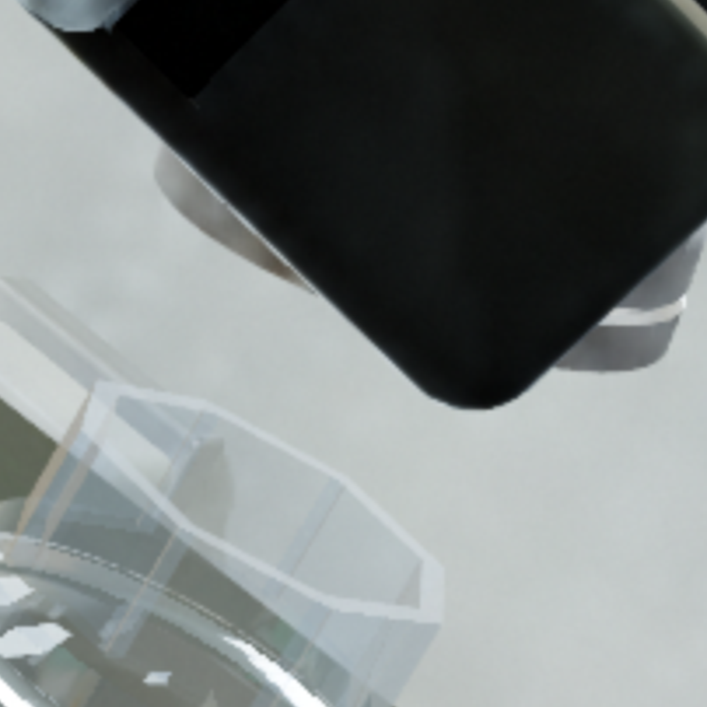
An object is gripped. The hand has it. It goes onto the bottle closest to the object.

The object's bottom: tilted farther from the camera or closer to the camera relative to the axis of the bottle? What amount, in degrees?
farther, 1°
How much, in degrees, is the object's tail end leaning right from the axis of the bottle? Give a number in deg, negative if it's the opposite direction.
-11
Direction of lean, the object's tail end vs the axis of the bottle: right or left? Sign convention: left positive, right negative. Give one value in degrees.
11
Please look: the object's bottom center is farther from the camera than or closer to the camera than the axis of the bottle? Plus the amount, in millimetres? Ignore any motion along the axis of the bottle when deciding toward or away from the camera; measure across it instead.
closer, 0.2 mm
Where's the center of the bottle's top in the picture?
x=268, y=501
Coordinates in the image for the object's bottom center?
x=411, y=258
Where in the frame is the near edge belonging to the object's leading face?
x=374, y=322
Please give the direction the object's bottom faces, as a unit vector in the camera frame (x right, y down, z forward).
[-0.35, 0.89, 0.30]
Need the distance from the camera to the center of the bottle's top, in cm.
22.7 cm
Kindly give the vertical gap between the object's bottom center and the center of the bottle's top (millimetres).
15.5 mm
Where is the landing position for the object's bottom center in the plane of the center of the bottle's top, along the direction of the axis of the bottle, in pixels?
x=267, y=501
